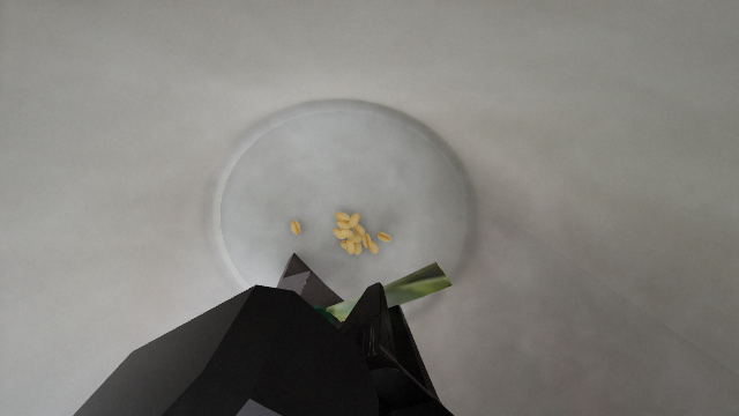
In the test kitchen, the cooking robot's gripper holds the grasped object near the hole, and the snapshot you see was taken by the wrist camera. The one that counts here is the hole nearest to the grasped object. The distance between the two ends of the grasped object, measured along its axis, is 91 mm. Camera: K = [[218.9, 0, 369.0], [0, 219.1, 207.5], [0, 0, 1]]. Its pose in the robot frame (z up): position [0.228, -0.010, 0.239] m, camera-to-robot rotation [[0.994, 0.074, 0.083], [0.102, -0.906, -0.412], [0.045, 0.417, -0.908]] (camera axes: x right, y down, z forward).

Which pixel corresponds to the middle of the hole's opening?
[323, 316]
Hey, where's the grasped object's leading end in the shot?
[333, 313]
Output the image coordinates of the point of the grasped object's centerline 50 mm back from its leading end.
[389, 292]
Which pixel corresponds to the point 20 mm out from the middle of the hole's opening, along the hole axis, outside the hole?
[344, 314]
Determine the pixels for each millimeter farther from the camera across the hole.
1.0
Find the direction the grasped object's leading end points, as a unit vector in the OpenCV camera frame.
[-0.83, 0.45, 0.32]
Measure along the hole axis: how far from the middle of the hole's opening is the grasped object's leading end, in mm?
1.4 mm
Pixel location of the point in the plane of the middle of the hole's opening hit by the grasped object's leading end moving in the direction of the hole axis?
[332, 313]
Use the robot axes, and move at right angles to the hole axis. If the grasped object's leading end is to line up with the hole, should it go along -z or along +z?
+z
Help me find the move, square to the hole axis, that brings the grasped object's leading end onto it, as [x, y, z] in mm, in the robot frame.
[-5.6, 4.3, 6.4]
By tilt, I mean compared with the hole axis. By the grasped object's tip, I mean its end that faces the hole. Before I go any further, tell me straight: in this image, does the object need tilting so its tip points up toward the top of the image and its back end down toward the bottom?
Yes
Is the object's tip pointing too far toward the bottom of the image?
Yes
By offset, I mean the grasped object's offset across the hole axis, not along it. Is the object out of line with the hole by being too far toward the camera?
No
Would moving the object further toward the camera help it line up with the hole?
Yes
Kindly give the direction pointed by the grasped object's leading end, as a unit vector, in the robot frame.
[-0.76, -0.63, -0.14]
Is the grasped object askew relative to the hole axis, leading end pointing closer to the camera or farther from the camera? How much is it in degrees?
Closer, 3°
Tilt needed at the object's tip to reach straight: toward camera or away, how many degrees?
Away, 3°
